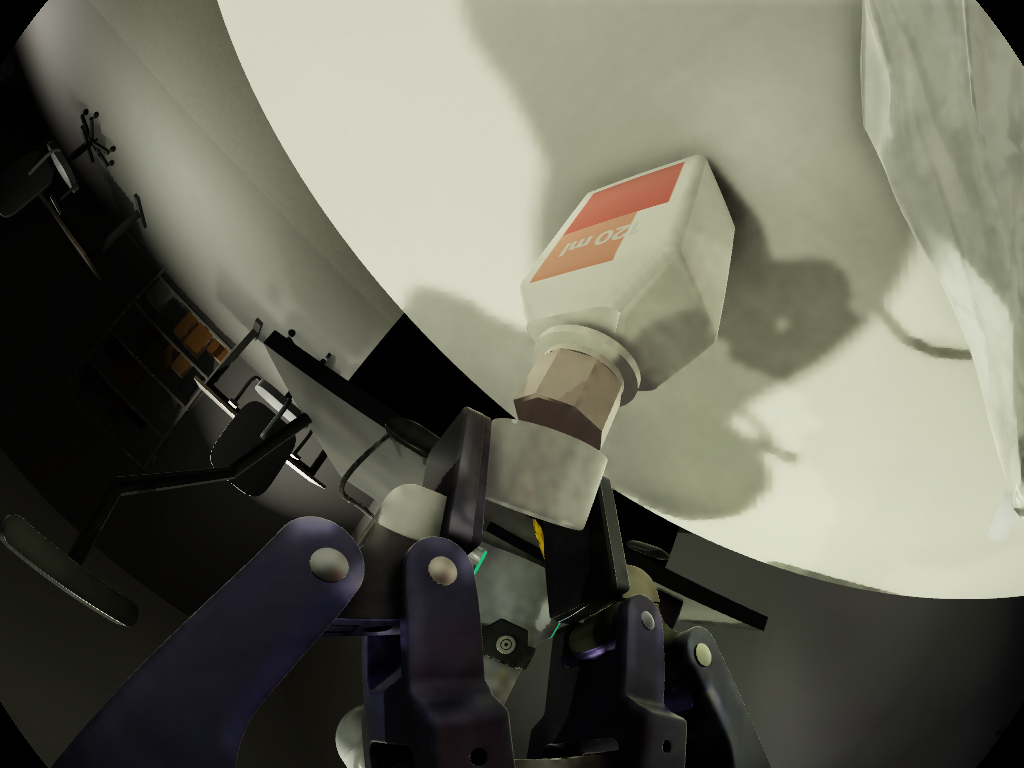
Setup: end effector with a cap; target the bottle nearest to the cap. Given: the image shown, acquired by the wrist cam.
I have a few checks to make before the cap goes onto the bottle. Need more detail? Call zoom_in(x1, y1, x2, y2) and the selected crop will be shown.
zoom_in(430, 370, 600, 540)
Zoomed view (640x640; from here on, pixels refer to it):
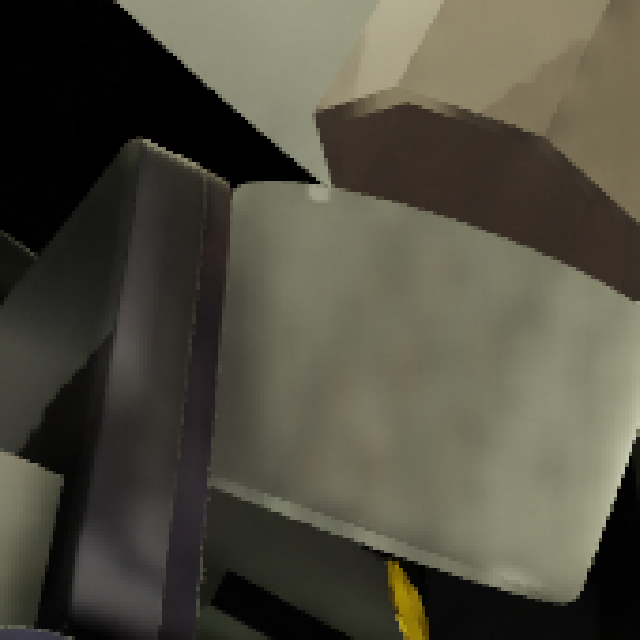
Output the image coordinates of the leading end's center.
(447,276)
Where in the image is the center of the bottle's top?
(479,210)
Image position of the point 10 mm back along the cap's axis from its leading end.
(396,418)
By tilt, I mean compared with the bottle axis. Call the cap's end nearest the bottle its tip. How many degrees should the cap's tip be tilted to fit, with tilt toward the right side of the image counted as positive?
7°
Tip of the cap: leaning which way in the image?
Left
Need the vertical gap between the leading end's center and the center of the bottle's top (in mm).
3.9
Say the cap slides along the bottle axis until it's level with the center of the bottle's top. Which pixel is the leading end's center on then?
(471,228)
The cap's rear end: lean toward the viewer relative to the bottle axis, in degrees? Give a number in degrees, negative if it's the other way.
-12
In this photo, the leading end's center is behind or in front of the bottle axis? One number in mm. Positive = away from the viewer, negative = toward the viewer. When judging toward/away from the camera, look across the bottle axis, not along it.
2.9
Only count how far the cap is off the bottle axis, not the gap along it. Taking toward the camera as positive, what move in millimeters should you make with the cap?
2.9 mm
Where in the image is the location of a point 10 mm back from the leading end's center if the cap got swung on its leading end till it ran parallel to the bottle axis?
(381,404)
